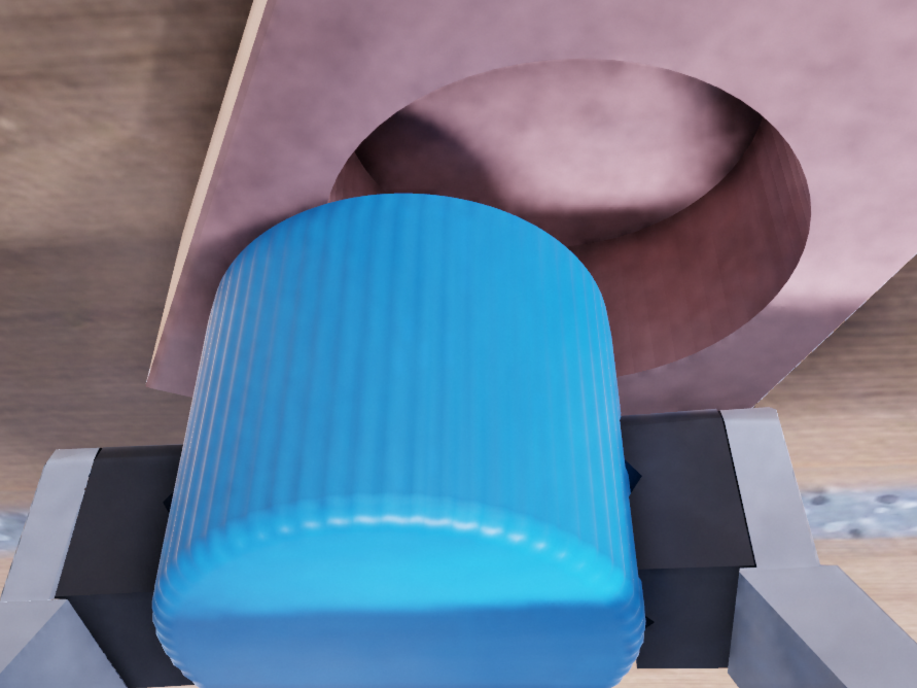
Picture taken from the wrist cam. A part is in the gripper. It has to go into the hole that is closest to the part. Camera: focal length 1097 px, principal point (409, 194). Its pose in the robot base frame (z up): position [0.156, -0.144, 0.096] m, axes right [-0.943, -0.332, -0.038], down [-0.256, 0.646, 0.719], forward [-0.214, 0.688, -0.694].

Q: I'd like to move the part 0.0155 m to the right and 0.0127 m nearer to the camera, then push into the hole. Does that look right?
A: No. Tilt the part's rear end 4 deg further from the camera, pivoting on its leading end. Then make that move, and guide it straight in.
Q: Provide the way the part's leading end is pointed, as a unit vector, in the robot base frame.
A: [-0.02, 0.07, -1.00]
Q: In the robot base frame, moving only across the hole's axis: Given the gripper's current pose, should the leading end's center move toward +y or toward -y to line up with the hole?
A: -y
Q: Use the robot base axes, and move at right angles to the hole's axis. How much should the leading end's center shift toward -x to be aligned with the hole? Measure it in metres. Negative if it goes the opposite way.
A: 0.0095
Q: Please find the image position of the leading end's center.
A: (409, 340)
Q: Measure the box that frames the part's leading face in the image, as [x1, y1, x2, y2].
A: [211, 193, 608, 456]
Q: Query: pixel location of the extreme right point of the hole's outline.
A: (806, 243)
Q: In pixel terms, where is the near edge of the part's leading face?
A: (397, 192)
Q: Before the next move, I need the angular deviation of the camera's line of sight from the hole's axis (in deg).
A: 49 deg
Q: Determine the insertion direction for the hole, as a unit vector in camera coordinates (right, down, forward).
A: [0.04, -0.72, 0.69]
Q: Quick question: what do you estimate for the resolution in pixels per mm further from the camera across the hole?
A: 6.8
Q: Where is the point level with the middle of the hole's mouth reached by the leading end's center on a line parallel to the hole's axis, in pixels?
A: (410, 325)
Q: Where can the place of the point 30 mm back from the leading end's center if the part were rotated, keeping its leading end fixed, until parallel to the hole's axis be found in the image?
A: (396, 622)
